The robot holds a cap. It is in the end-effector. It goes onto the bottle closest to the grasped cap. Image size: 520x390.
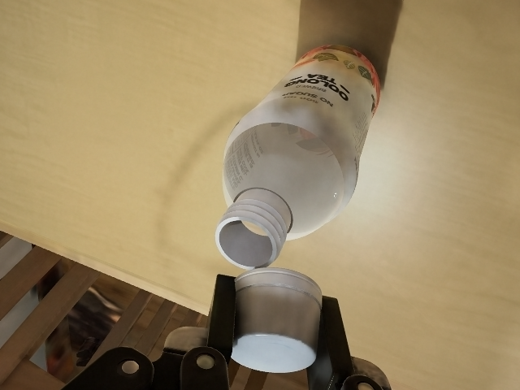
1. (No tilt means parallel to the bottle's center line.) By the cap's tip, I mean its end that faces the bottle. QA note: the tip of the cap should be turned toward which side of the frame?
Right
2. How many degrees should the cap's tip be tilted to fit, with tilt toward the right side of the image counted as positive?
16°
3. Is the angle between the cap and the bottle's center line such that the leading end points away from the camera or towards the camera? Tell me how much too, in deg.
11° towards
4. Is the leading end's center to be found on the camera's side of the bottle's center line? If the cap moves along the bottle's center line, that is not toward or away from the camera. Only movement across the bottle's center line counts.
no
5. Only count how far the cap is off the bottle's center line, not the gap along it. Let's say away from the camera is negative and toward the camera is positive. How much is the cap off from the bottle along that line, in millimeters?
-3 mm
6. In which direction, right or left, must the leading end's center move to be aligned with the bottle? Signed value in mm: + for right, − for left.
-18
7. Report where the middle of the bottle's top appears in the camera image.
(245, 244)
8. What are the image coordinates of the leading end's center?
(276, 292)
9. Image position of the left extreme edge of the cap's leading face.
(231, 282)
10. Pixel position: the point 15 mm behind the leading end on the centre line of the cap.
(272, 331)
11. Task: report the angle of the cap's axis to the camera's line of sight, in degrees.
59
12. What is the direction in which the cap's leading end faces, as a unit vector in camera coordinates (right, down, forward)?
[0.10, -0.72, 0.68]
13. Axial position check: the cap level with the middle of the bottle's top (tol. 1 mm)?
no
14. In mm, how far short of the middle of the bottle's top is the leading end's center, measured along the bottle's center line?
13 mm
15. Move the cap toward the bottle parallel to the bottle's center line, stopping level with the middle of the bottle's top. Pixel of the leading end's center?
(285, 270)
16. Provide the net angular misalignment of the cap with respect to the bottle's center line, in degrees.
20
